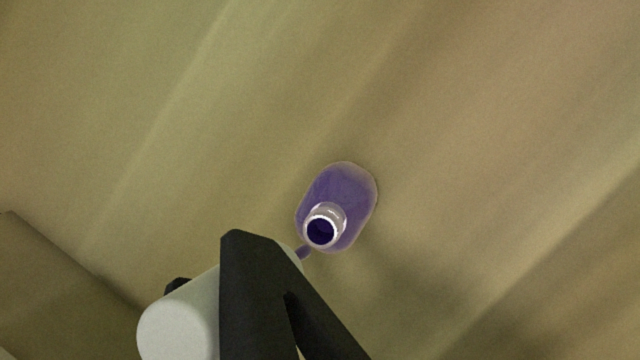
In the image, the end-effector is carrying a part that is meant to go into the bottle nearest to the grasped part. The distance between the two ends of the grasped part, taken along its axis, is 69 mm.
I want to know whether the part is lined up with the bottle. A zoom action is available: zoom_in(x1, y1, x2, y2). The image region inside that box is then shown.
zoom_in(260, 210, 360, 310)
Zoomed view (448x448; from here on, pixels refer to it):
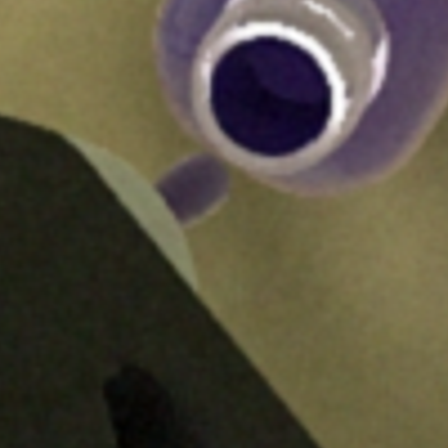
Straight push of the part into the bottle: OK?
No. Tilt the part's rear end 5 degrees right and 7 degrees toward the bottom of the picture, pivoting on its leading end. Then push it straight in.
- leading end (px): (208, 177)
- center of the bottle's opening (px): (269, 97)
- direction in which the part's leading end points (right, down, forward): [0.29, -0.07, 0.96]
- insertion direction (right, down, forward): [0.20, -0.21, 0.96]
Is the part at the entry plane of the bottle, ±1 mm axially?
no
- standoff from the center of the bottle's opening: 13.8 mm
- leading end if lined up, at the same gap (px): (228, 161)
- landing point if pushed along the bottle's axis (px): (252, 111)
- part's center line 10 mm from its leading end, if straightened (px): (171, 233)
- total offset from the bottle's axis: 1.8 mm
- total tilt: 9 degrees
